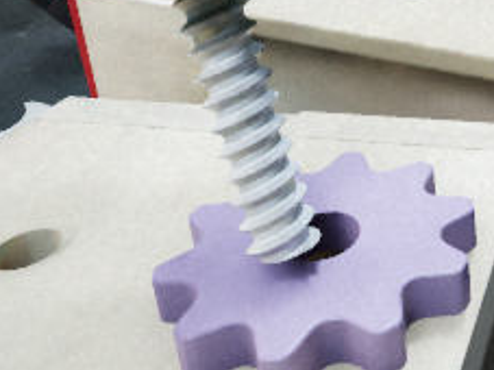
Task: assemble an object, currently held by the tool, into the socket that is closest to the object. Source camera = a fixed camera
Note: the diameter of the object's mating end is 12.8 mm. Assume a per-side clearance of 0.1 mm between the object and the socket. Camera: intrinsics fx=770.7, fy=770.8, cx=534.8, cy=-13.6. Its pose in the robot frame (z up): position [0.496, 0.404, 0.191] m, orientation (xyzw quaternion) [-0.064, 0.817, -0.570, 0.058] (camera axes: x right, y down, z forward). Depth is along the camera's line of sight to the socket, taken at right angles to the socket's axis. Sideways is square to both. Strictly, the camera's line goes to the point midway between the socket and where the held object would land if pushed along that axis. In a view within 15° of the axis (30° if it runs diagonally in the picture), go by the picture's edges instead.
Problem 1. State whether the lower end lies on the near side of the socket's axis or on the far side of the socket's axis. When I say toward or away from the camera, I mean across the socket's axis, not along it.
near side
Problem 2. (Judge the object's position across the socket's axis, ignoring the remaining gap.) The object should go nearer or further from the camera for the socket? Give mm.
Further, 6.5 mm.
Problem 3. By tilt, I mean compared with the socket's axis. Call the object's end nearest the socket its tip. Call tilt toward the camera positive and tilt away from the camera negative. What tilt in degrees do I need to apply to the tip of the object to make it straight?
-18.2°
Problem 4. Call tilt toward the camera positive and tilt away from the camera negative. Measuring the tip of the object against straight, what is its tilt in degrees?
+18.2°
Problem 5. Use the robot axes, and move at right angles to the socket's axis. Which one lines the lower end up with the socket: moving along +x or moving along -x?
-x
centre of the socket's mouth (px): (321, 234)
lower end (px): (288, 248)
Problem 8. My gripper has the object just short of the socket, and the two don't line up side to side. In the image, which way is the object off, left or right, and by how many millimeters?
Left, 5.4 mm
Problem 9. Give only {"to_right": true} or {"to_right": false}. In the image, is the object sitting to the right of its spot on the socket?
{"to_right": false}
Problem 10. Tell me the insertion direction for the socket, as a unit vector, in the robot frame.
[0.00, 0.00, -1.00]
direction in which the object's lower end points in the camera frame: [0.25, 0.96, 0.09]
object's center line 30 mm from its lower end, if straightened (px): (261, 81)
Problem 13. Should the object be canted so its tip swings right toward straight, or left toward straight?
Left
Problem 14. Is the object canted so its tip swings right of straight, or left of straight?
Right
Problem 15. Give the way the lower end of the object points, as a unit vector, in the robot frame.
[-0.27, 0.20, -0.94]
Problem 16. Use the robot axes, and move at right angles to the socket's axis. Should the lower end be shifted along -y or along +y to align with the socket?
-y
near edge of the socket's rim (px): (325, 258)
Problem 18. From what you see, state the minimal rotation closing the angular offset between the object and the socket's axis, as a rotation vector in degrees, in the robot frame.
[-12, -16, 0]
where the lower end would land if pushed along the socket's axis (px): (291, 266)
